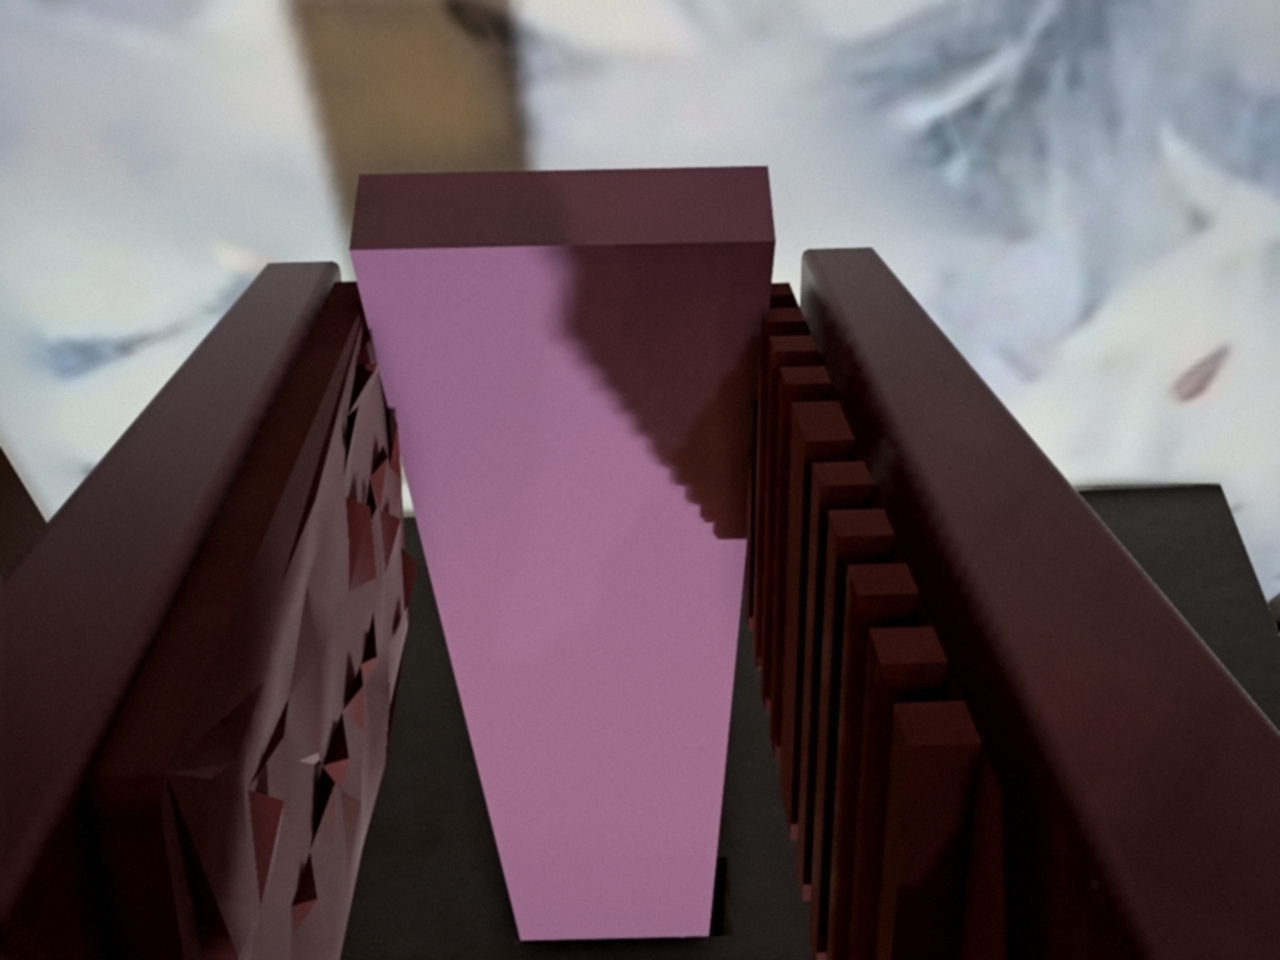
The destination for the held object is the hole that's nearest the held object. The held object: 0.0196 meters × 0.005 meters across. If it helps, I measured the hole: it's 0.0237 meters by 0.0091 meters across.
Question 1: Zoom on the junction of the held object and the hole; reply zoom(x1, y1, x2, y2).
zoom(250, 360, 850, 960)
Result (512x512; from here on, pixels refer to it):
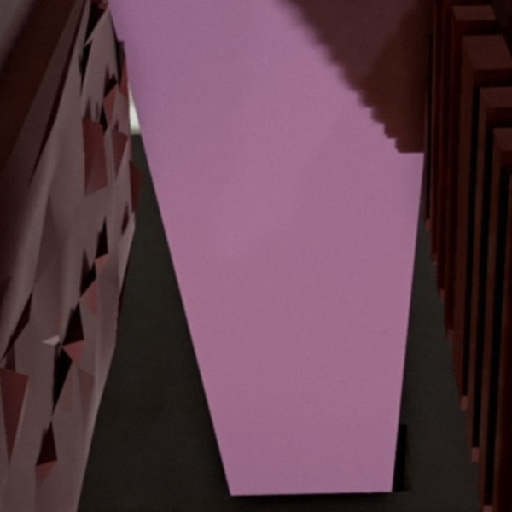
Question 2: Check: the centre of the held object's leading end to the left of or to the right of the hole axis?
Left
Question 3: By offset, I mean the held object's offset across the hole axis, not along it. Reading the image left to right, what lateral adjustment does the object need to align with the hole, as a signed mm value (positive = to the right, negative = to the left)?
+1 mm
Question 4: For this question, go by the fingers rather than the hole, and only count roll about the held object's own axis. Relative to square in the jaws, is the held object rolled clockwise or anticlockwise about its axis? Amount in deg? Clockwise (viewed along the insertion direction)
1° clockwise
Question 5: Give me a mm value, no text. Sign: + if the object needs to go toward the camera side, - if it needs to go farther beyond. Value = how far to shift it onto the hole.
-4
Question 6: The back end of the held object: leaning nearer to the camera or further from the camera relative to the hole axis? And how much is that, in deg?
5° nearer
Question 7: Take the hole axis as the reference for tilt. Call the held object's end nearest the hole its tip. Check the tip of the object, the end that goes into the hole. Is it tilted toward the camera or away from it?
Away from it
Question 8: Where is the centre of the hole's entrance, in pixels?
(318, 460)
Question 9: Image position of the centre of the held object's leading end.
(311, 473)
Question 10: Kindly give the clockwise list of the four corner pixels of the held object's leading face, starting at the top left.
(232, 454), (389, 451), (391, 491), (231, 495)
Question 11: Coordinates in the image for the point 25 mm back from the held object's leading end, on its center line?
(305, 396)
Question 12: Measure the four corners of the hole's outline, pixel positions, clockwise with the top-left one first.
(226, 431), (407, 424), (412, 490), (225, 498)
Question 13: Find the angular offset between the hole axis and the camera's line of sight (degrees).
24
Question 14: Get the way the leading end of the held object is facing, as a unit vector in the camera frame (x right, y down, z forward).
[0.01, 0.57, 0.82]
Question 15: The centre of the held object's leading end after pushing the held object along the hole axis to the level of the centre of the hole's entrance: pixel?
(312, 490)
